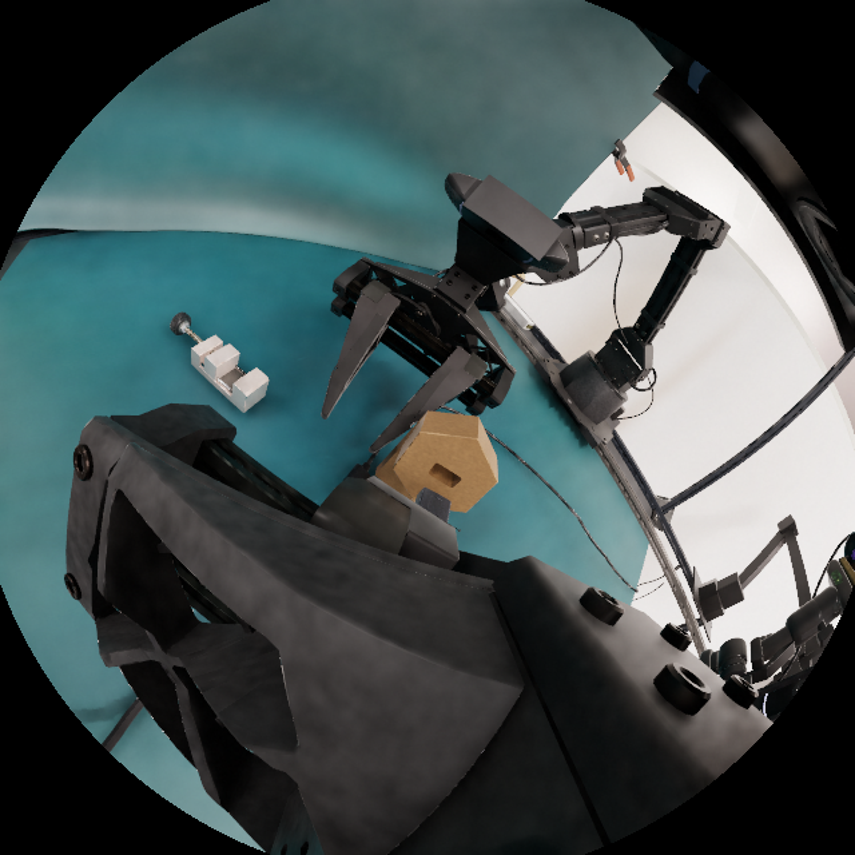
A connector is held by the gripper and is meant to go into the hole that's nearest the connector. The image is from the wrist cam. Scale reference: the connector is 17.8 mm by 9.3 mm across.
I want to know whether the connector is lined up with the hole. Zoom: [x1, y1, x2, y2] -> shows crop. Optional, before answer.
[380, 410, 520, 550]
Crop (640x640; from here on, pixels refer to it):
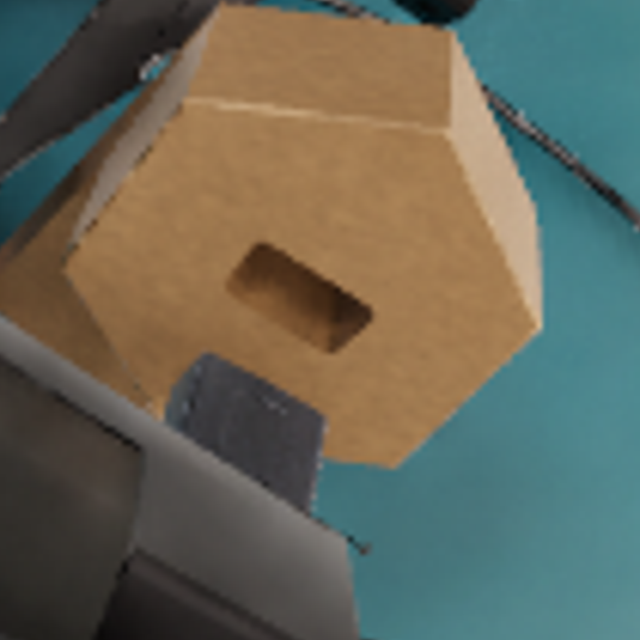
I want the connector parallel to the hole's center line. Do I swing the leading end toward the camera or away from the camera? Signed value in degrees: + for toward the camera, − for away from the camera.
-6
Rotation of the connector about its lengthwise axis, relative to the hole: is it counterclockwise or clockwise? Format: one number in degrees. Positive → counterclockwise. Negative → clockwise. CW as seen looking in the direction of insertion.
2
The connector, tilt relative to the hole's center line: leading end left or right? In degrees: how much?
Right, 2 degrees
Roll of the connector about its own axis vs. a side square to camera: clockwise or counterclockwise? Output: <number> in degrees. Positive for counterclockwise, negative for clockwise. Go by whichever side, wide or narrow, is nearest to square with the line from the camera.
-21
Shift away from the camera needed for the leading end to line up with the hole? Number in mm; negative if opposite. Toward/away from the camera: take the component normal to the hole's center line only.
0.2
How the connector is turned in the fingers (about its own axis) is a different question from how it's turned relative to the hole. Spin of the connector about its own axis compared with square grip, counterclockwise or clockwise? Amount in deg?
Clockwise, 2 degrees
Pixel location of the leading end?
(250, 400)
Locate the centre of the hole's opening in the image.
(298, 300)
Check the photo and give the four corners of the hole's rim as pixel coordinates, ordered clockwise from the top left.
(260, 237), (379, 312), (334, 359), (217, 288)
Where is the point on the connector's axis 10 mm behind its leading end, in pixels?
(233, 463)
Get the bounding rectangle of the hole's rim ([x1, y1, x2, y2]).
[217, 237, 379, 359]
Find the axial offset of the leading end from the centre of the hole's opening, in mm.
21.5 mm
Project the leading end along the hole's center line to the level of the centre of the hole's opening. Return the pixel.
(274, 294)
